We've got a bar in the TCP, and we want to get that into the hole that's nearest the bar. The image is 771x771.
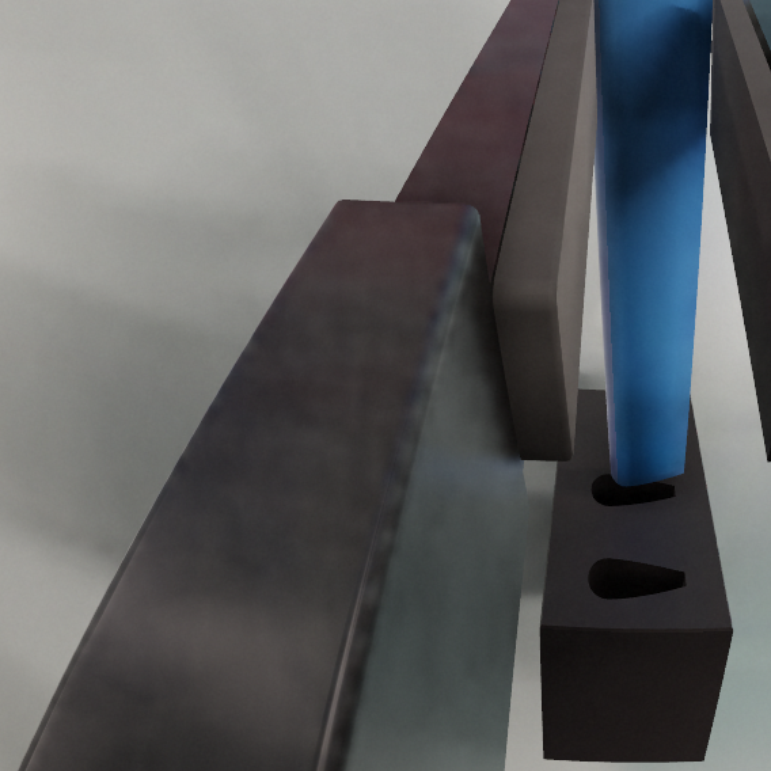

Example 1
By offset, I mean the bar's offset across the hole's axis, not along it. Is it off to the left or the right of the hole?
right

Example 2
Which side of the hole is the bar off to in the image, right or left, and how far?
Right, 2.2 mm

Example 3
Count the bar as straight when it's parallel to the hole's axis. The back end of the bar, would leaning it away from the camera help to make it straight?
Yes

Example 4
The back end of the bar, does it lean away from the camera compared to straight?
No

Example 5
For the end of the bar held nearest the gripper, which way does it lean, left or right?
left

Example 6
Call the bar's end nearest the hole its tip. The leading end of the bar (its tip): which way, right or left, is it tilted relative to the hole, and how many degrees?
Right, 2°

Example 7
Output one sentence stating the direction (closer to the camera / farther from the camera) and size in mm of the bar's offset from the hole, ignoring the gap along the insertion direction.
The bar is 1.7 mm farther from the camera.

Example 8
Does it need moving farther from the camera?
No.
